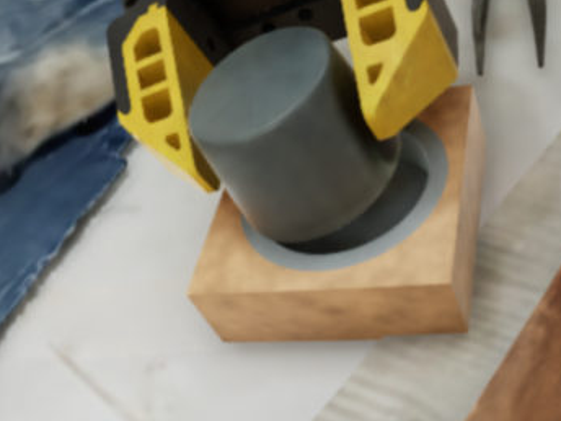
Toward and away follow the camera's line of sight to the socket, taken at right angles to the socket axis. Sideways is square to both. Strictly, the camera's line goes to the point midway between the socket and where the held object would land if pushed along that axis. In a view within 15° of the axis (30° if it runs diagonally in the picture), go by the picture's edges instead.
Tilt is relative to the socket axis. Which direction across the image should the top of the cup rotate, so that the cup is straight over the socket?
Right
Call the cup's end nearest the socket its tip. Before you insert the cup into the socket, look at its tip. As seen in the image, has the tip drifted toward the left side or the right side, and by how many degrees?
The right side, 8.7 degrees
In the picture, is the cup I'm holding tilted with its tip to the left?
No
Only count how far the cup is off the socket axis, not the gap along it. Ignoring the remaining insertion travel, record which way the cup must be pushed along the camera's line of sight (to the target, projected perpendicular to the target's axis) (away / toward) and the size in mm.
Toward, 5 mm
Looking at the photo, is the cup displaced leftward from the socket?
Yes
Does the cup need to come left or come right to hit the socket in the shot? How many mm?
Right, 5 mm
